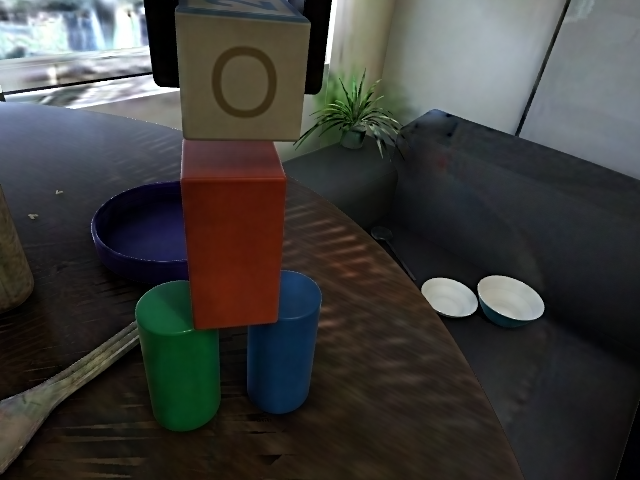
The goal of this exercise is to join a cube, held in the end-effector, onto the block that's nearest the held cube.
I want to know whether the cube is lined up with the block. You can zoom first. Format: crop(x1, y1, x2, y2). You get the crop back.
crop(70, 0, 400, 330)
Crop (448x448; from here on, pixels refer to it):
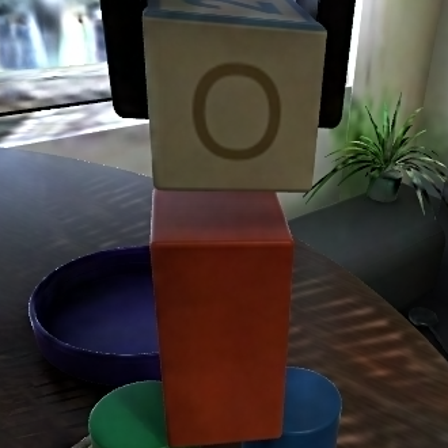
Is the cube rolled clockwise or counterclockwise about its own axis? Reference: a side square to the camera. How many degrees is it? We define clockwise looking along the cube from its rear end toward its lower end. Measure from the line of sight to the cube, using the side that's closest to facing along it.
5° counterclockwise
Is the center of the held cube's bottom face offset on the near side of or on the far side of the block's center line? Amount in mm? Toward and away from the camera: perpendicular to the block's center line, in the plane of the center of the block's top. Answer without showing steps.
1 mm to the near side
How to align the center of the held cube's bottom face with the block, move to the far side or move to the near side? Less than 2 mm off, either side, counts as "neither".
neither
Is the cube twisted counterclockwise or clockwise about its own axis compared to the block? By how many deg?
1° counterclockwise
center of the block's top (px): [219, 211]
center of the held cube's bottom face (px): [228, 164]
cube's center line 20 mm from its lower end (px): [229, 64]
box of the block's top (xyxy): [148, 184, 296, 243]
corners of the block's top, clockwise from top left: [152, 184], [276, 185], [296, 241], [148, 243]
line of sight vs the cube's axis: 69°
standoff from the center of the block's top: 11 mm
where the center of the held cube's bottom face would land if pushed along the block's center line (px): [228, 213]
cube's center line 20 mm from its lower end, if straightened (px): [228, 64]
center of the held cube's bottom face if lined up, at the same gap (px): [219, 162]
